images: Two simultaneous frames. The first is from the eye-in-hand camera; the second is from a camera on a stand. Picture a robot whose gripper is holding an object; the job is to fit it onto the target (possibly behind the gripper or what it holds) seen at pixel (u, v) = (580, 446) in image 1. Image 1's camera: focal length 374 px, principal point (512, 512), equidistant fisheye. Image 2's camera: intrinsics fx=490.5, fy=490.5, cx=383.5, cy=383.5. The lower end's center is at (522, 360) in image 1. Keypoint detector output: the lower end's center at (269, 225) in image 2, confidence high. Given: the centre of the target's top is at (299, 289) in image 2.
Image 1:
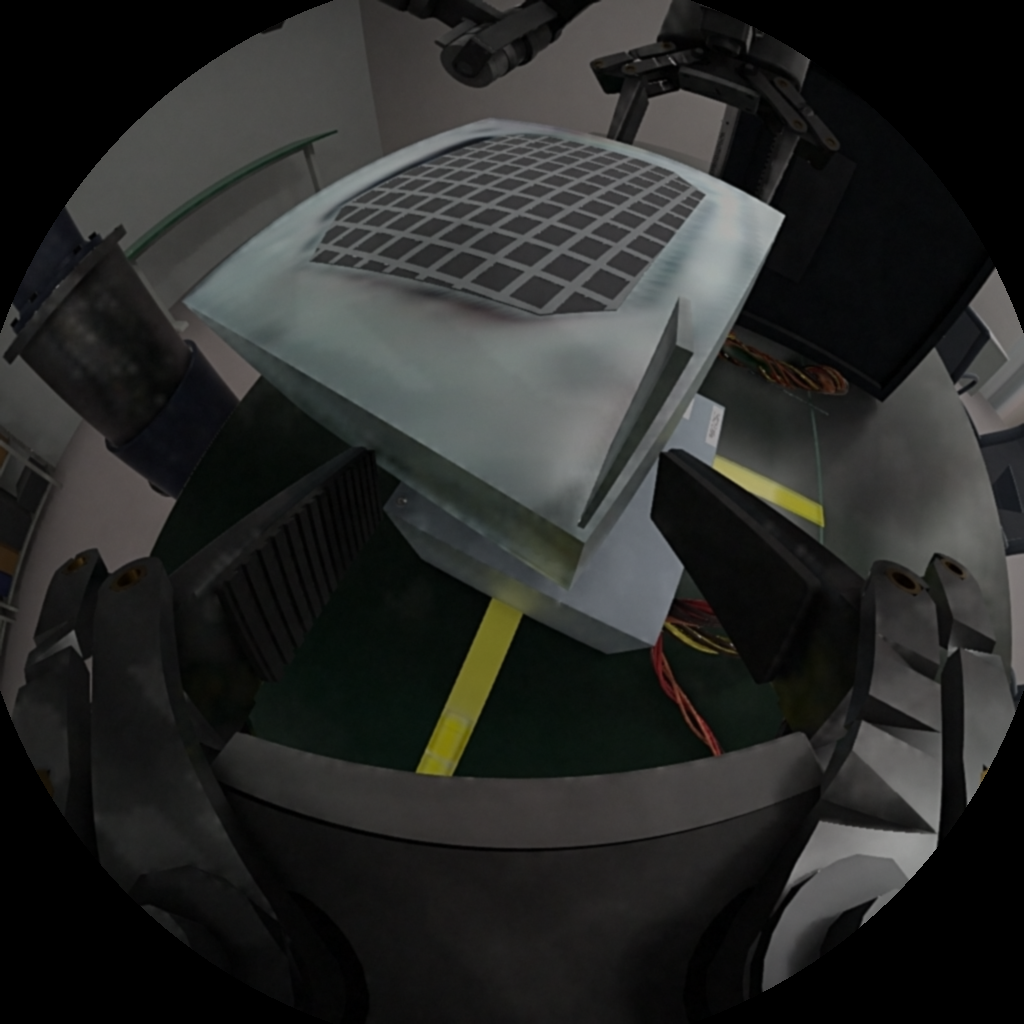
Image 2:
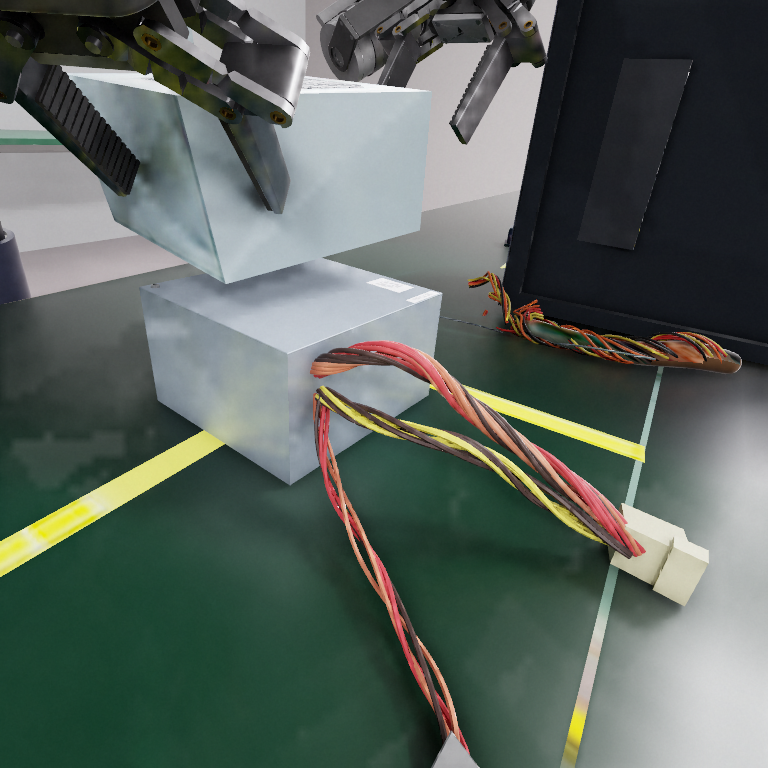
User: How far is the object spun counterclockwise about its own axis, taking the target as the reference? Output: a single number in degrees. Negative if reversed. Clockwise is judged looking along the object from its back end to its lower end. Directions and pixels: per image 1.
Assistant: -6
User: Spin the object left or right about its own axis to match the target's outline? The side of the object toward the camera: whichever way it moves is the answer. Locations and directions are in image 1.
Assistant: Right
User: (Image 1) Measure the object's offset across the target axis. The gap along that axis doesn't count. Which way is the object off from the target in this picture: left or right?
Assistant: left
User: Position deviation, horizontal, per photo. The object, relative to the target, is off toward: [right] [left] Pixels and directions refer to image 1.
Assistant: Left
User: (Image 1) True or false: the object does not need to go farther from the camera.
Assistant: True
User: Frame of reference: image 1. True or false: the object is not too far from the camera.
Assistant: False
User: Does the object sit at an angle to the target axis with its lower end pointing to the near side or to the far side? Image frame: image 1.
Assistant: Far side
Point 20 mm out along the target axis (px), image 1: (587, 422)
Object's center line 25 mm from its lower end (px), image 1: (523, 321)
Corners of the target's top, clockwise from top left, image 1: (523, 322), (726, 407), (655, 647), (381, 508)
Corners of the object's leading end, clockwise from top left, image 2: (112, 219), (294, 188), (419, 230), (226, 286)
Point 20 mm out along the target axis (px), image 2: (298, 260)
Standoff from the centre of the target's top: 35.8 mm
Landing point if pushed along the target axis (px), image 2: (270, 275)
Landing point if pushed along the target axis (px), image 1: (521, 408)
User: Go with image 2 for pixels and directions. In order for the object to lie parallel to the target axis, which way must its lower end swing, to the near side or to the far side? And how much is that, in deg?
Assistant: 6 degrees to the near side
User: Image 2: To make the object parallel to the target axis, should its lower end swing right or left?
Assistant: Left
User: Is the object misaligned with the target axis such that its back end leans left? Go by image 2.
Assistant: Yes
